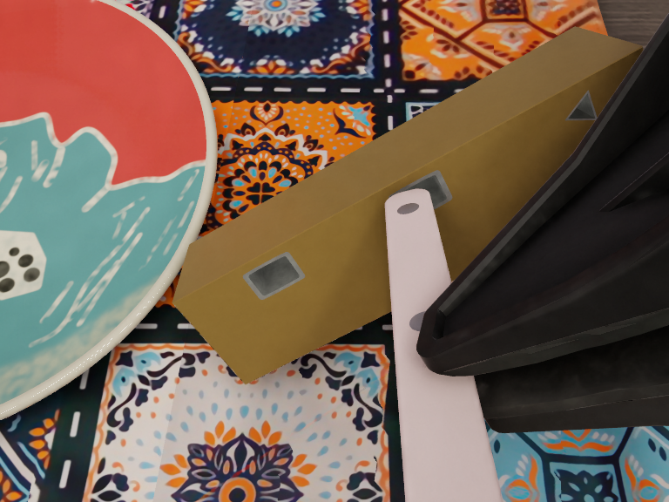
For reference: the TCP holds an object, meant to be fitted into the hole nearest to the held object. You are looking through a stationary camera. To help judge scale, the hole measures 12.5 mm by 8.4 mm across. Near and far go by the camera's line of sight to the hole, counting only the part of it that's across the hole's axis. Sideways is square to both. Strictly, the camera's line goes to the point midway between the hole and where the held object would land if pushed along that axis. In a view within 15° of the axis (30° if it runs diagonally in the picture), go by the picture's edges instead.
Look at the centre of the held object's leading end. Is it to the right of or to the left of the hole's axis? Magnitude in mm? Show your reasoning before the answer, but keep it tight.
Leading end at [408, 202], hole at [420, 197]
Gap along the axis ≈ 1.8 mm
Pushed straight in, it lands at [407, 200]
Its miss has a component of 12.8 px left
Scale that way ≈ 3.78 px/mm
Offset = 12.8 / 3.78 = 3.4 mm
Answer: left, 3.4 mm

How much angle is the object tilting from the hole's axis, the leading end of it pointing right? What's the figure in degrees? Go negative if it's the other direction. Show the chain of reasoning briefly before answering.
Leading end at [408, 202]
50 mm back along its center line: [426, 315]
If it were straight, that would be at [463, 312]
The difference has a component of 34.2 px left
At about 5.37 px/mm, that's 34.2 / 5.37 = 6.4 mm
Its tail end leans asin(6.4 / 50) = 7° that way, so its leading end points right
Answer: 7

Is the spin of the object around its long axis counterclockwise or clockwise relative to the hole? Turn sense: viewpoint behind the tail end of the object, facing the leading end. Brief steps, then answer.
Across its leading end, its midline runs from [392, 207] to [425, 198]
Matched to the hole, that would run from [393, 209] to [424, 195]
So it's rolled about 12° clockwise
Answer: clockwise

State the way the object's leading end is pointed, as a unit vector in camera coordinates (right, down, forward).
[0.05, -0.50, 0.87]

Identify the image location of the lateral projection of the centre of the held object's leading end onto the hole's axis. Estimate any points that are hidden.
[422, 200]
